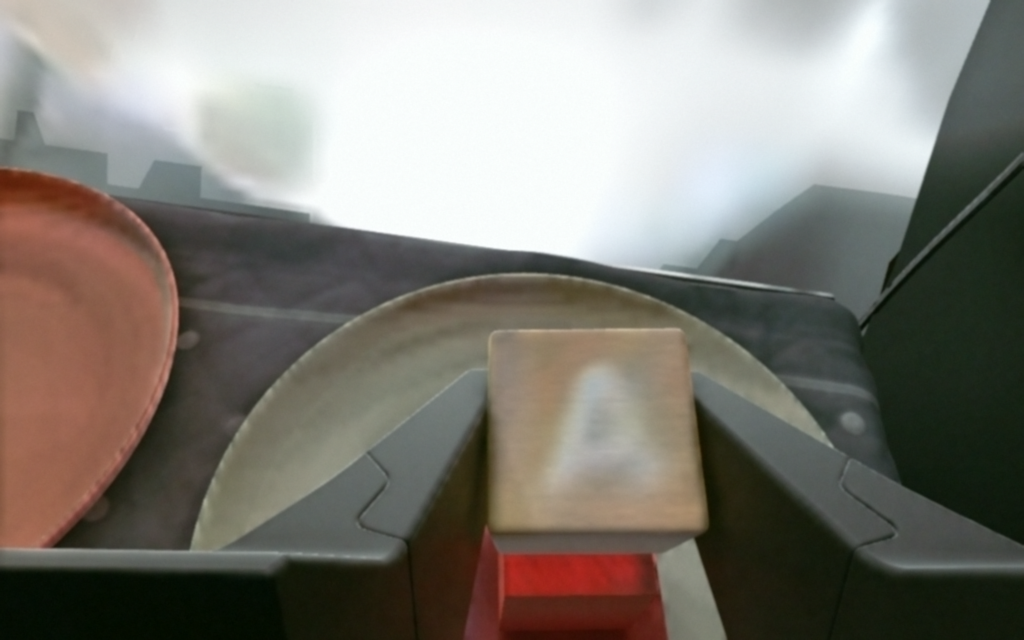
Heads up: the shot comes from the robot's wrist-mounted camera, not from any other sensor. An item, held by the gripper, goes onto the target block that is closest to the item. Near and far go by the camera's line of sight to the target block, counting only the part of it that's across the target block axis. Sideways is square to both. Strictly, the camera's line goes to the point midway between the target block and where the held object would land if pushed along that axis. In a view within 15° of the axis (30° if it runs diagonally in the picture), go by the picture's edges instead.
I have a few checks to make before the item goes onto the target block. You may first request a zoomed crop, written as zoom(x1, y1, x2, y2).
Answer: zoom(280, 200, 720, 640)
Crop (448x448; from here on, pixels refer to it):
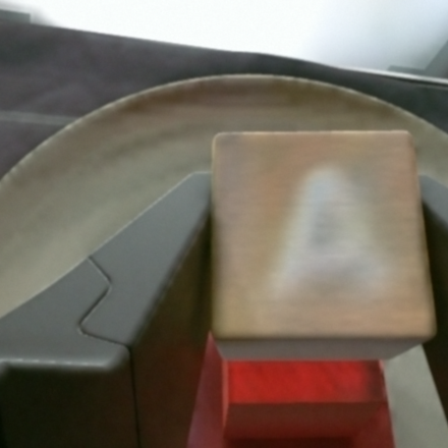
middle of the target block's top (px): [300, 324]
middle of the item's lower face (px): [303, 273]
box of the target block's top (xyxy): [225, 255, 386, 404]
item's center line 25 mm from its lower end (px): [315, 235]
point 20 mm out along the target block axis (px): [316, 284]
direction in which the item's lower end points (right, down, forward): [0.02, 0.42, 0.91]
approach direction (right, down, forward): [-0.06, 0.60, 0.80]
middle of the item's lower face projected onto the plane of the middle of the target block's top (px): [288, 319]
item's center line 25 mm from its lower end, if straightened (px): [327, 200]
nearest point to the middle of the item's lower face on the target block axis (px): [318, 279]
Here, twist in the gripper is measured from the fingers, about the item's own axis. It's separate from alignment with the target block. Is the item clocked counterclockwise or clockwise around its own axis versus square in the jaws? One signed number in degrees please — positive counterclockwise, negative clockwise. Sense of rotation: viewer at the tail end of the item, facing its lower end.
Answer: 1
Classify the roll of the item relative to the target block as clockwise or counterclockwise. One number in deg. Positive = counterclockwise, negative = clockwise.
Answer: -1
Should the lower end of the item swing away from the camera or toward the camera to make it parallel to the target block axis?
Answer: toward
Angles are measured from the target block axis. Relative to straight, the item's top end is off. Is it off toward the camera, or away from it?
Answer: toward
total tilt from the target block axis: 13°
